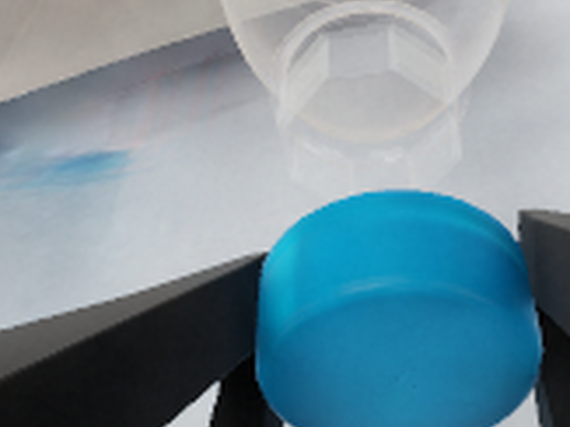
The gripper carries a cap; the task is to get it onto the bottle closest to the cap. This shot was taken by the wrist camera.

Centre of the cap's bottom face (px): [394, 289]
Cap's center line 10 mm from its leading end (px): [398, 354]
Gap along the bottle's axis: 26.2 mm
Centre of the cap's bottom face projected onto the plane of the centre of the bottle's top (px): [386, 155]
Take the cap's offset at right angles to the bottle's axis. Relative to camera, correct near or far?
Near
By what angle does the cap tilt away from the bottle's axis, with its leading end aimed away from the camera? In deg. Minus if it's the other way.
1
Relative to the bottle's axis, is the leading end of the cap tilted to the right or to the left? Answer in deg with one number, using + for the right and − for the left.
0
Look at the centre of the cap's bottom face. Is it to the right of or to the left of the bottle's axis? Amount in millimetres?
Right, 2.1 mm
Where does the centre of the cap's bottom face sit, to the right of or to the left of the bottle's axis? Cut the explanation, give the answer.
Right
